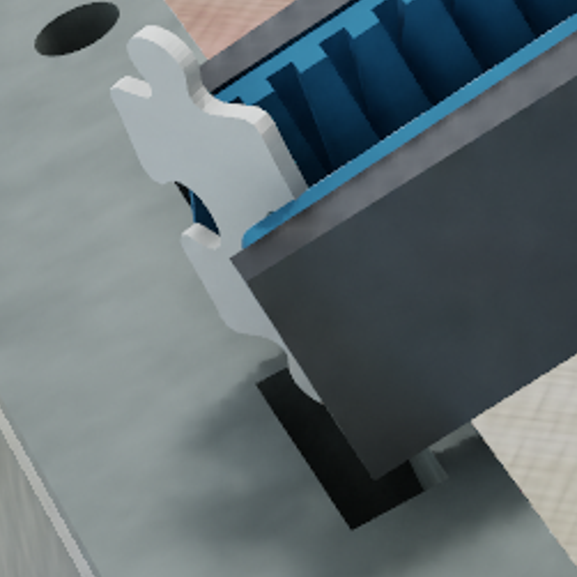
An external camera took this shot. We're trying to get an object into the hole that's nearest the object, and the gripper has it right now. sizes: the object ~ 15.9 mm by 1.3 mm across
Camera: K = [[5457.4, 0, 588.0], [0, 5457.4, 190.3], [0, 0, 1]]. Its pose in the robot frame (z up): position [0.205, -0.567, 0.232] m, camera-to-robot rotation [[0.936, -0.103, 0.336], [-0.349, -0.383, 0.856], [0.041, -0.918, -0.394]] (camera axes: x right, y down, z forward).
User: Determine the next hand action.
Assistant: Turn the object 25° clockwise, as seen from its back end. Then guide it straight in.
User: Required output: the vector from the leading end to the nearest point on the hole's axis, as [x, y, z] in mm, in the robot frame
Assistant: [-0.1, -0.4, 0.0]
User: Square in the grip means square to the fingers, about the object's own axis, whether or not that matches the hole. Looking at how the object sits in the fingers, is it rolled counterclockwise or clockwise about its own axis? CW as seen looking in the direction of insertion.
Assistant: Counterclockwise
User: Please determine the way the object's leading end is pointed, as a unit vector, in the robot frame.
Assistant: [0.42, 0.00, -0.91]
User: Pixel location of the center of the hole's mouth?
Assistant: (349, 429)
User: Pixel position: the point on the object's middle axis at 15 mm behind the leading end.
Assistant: (244, 216)
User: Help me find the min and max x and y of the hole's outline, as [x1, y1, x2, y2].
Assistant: [255, 334, 449, 530]
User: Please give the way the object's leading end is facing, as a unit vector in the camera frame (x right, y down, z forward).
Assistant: [0.36, 0.79, 0.50]
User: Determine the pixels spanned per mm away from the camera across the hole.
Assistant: 8.1
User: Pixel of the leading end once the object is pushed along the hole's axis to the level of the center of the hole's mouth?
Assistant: (349, 426)
